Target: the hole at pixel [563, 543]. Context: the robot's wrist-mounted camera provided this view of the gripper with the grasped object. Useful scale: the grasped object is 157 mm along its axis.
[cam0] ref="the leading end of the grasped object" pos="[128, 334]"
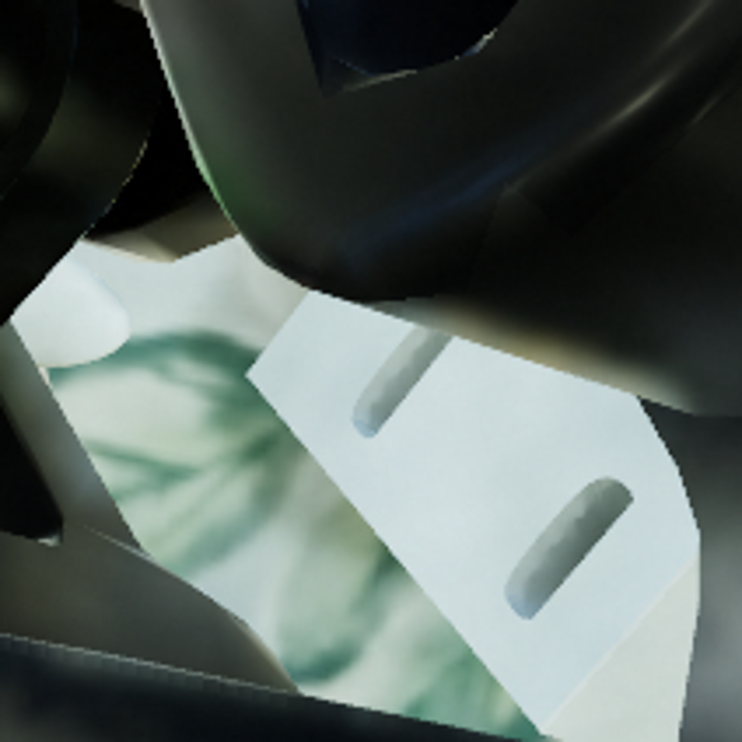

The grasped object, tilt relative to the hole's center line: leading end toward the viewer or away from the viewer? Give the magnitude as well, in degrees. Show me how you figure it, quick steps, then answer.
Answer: Leading end at [128, 334]
10 mm back along its center line: [13, 294]
If it were straight, that would be at [31, 296]
The difference has a component of 21.0 px away from the viewer
At about 8.16 px/mm, that's 21.0 / 8.16 = 2.6 mm
Its tail end leans asin(2.6 / 10) = 15° that way, so its leading end points toward the viewer
Answer: 15 degrees toward
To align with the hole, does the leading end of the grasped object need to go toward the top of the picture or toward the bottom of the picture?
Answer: Down
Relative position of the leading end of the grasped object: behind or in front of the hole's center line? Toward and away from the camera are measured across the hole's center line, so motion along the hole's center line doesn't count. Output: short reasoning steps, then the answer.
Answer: Leading end at [128, 334], hole at [563, 543]
Gap along the axis ≈ 48.4 mm
Pushed straight in, it lands at [499, 482]
Its miss has a component of 81.8 px away from the viewer
Scale that way ≈ 9.49 px/mm
Offset = 81.8 / 9.49 = 8.6 mm
Answer: Behind
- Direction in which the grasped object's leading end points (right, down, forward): [0.88, 0.32, 0.35]
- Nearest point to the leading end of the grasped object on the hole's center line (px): [185, 401]
